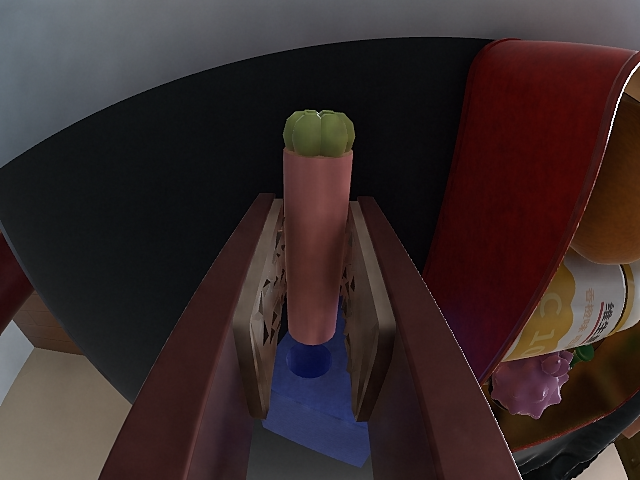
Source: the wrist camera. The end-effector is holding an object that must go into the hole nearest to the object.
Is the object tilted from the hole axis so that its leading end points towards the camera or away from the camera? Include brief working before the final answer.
If it were straight, the object would be seen about 40° from end-on
It's seen about 43° from end-on
Its rear end leans 43 - 40 = 3° away from the camera, so its leading end points towards the camera
Answer: towards
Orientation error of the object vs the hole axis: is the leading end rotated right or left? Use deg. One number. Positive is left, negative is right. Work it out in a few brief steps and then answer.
Leading end at (311, 331)
50 mm back along its center line: (318, 139)
If it were straight, that would be at (321, 142)
The difference has a component of 2.4 px left
At about 5.47 px/mm, that's 2.4 / 5.47 = 0.4 mm
Its rear end leans asin(0.4 / 50) = 0° that way
Answer: 0
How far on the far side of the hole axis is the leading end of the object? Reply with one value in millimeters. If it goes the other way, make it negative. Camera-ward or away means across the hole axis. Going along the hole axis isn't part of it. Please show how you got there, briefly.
Leading end at (311, 331), hole at (309, 359)
Gap along the axis ≈ 14.0 mm
Pushed straight in, it lands at (310, 360)
Its miss has a component of 1.4 px towards the camera
Scale that way ≈ 2.65 px/mm
Offset = 1.4 / 2.65 = 0.5 mm
Answer: -0.5
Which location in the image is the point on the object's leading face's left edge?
(288, 330)
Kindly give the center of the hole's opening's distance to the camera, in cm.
9.5 cm
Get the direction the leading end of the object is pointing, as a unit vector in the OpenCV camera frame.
[-0.04, 0.86, 0.50]
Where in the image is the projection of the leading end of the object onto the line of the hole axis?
(310, 329)
